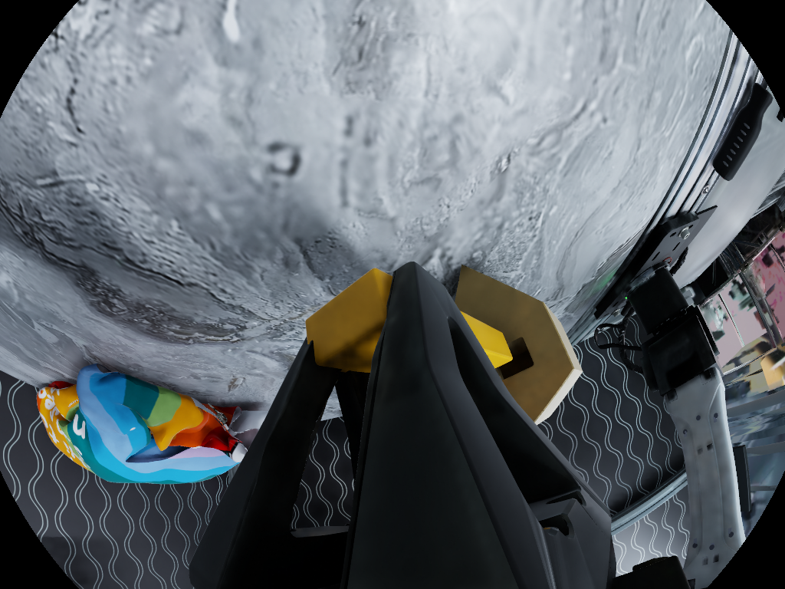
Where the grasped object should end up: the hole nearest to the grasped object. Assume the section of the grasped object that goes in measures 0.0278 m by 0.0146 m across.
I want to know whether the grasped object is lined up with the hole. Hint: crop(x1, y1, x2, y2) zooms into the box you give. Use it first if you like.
crop(320, 170, 600, 450)
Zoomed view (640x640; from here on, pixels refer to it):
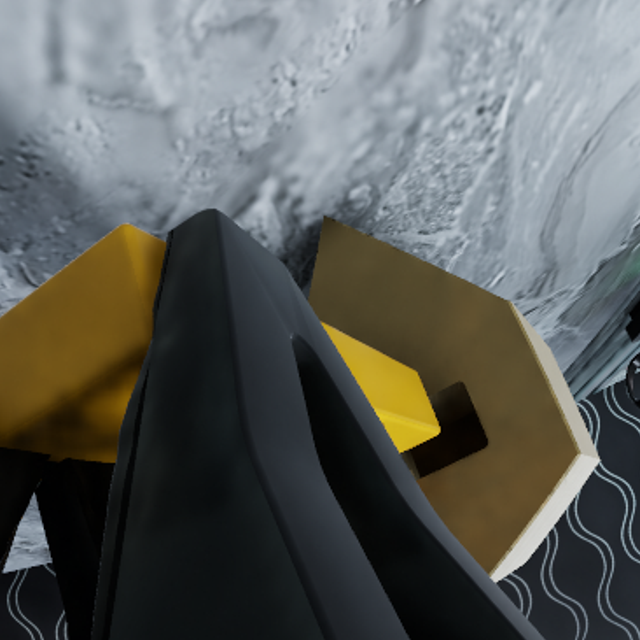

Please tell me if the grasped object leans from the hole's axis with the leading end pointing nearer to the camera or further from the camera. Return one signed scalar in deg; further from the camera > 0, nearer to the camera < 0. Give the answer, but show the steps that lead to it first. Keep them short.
If it were straight, the grasped object would be seen about 23° from end-on
It's seen about 23° from end-on
Its tail end leans 23 - 23 = 0°
Final answer: 0

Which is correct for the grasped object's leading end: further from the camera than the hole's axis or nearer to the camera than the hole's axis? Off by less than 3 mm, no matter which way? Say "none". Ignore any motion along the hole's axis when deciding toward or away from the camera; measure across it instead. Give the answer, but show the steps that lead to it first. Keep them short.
Leading end at (372, 429), hole at (418, 440)
Gap along the axis ≈ 11.9 mm
Pushed straight in, it lands at (392, 433)
Its miss has a component of 26.8 px further from the camera
Scale that way ≈ 4.15 px/mm
Offset = 26.8 / 4.15 = 6.5 mm
Final answer: Further

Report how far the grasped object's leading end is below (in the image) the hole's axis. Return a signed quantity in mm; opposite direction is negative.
-0.6

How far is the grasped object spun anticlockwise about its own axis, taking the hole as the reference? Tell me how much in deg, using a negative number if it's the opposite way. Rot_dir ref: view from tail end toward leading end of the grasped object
0

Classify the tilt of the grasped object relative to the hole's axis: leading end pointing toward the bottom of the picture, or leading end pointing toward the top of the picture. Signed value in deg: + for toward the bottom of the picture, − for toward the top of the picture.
1

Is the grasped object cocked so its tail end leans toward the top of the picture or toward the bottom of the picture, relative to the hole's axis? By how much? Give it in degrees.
Up, 1 deg
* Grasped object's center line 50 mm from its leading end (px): (243, 398)
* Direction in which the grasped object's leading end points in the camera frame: [0.63, 0.27, 0.73]
